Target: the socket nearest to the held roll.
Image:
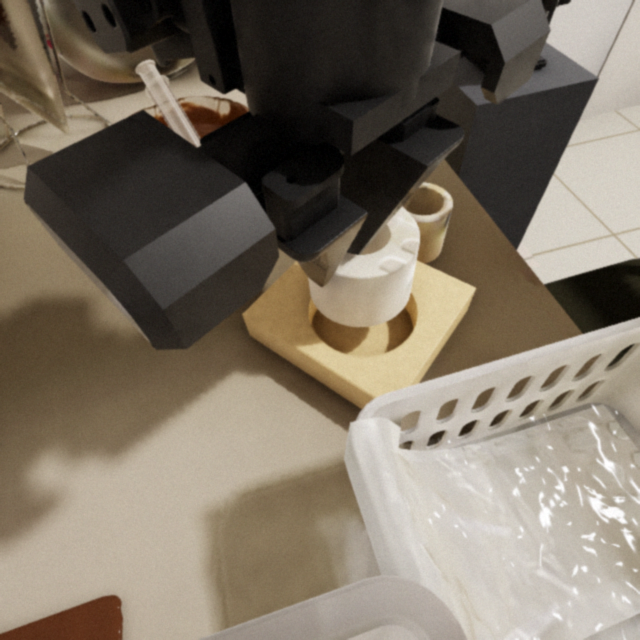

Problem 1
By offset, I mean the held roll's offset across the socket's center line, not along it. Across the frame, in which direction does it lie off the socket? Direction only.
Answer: left
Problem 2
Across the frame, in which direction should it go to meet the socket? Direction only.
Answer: right
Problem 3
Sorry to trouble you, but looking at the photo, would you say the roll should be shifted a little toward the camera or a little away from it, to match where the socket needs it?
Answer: toward
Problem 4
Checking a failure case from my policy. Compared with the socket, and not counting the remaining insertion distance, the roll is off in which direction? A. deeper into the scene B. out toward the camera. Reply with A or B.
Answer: A
